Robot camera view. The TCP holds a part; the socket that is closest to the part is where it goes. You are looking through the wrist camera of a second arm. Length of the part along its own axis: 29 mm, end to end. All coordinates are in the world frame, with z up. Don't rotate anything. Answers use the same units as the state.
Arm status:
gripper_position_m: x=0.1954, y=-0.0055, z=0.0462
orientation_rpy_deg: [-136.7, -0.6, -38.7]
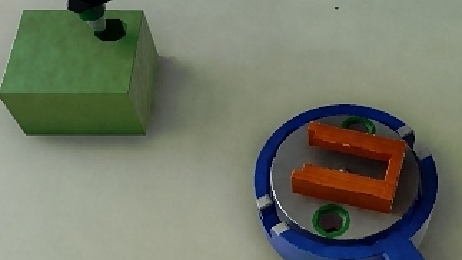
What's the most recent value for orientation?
[-136.7, -0.6, -38.7]
